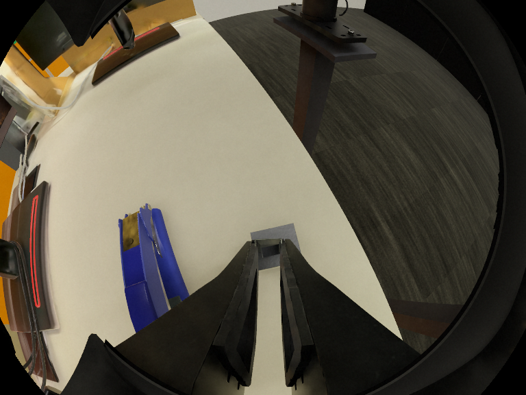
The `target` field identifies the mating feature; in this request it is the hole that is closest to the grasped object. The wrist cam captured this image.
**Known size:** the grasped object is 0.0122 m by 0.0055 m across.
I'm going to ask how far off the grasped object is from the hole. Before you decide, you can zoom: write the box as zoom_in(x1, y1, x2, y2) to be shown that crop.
zoom_in(220, 190, 320, 290)
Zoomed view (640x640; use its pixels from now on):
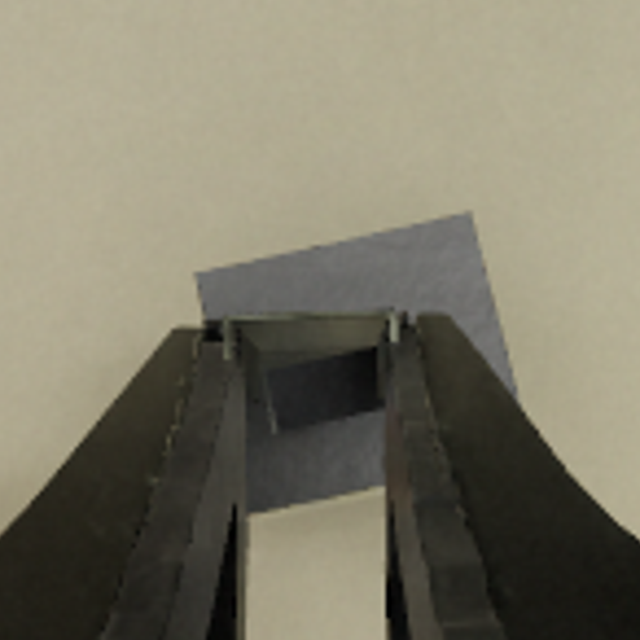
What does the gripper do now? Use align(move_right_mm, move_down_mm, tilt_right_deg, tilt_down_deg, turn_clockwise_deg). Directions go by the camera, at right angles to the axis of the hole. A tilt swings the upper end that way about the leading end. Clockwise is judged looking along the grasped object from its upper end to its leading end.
align(2.2, -0.5, 0, -5, -11)
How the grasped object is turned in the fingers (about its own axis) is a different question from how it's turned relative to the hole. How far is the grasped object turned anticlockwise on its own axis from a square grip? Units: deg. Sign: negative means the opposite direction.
1
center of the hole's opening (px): [341, 372]
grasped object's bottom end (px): [318, 371]
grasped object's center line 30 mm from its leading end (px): [311, 353]
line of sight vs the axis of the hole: 7 deg
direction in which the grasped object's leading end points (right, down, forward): [0.05, 0.29, 0.96]
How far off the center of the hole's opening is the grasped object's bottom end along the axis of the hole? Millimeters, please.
Hard to tell from nearly end-on: roughly 0 to 10 mm. A look from the side would settle it.
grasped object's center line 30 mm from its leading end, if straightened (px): [313, 320]
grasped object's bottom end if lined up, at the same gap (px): [341, 366]
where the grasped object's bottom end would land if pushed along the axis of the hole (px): [319, 377]
